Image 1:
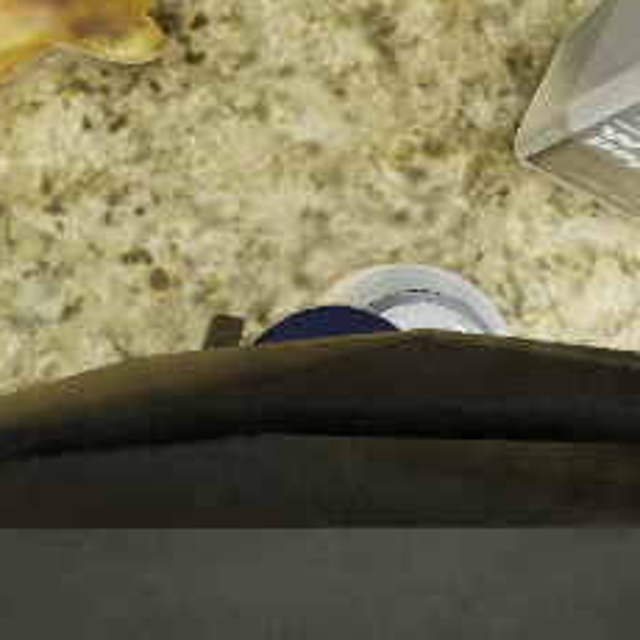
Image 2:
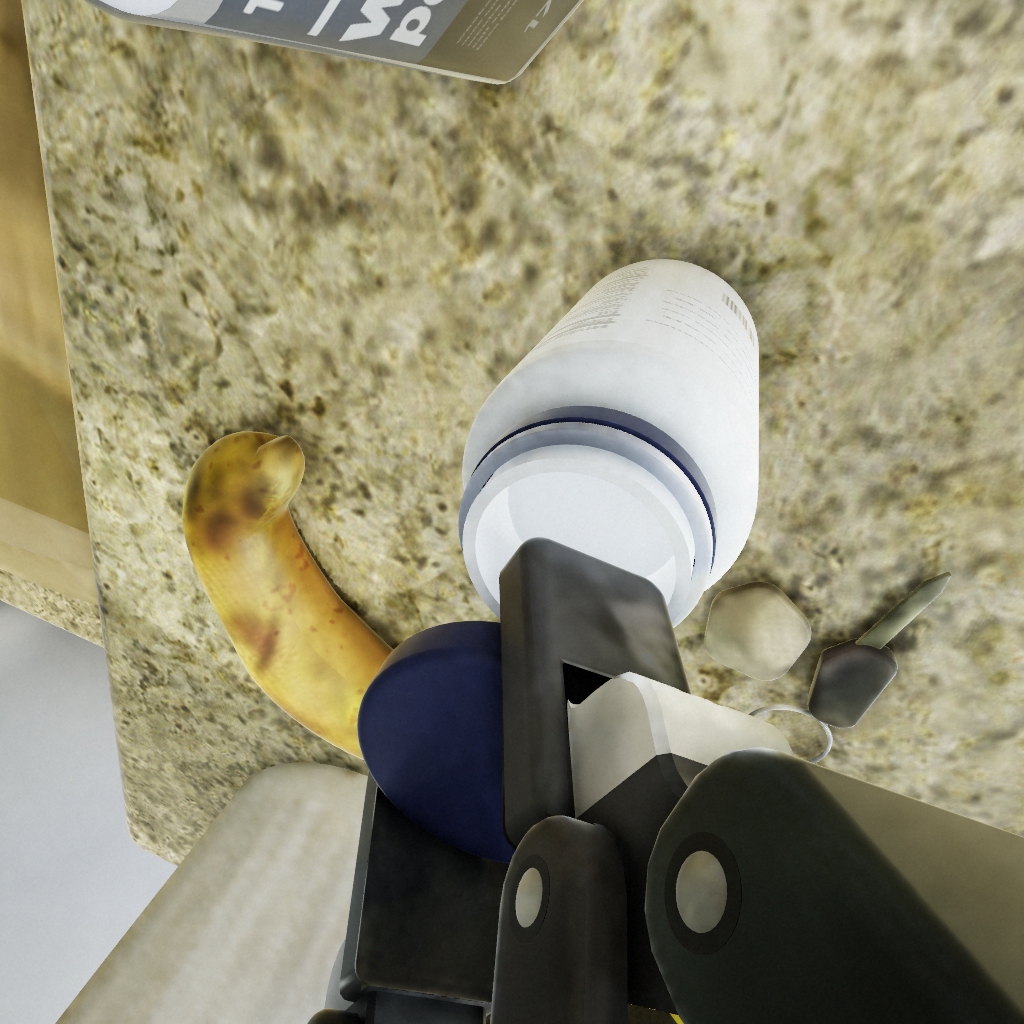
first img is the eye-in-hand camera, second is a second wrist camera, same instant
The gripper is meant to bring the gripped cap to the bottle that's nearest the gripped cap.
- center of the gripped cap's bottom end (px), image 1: (330, 411)
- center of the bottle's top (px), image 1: (422, 388)
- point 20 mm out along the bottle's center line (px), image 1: (435, 402)
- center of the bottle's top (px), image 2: (571, 564)
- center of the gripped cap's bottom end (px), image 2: (504, 733)
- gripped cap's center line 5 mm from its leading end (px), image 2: (495, 761)
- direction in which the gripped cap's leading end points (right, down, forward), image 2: [0.25, -0.47, 0.85]
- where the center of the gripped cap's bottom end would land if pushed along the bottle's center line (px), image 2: (536, 655)
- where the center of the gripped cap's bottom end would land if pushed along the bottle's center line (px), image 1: (329, 399)
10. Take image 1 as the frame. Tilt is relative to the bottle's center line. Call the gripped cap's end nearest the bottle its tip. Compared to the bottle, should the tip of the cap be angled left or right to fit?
Right.
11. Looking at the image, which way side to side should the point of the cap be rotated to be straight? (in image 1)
Right
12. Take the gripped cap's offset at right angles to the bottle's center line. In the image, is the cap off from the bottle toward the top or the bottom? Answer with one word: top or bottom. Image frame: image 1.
bottom
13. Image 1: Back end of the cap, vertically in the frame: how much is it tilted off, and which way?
2°, down
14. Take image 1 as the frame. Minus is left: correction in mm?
19 mm
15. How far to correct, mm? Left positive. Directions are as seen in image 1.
-19 mm
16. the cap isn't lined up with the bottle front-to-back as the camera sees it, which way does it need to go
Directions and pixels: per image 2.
forward, toward the camera
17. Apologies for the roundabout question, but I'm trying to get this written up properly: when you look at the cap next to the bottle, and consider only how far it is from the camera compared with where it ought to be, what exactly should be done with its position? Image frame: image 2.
Move it closer to the camera
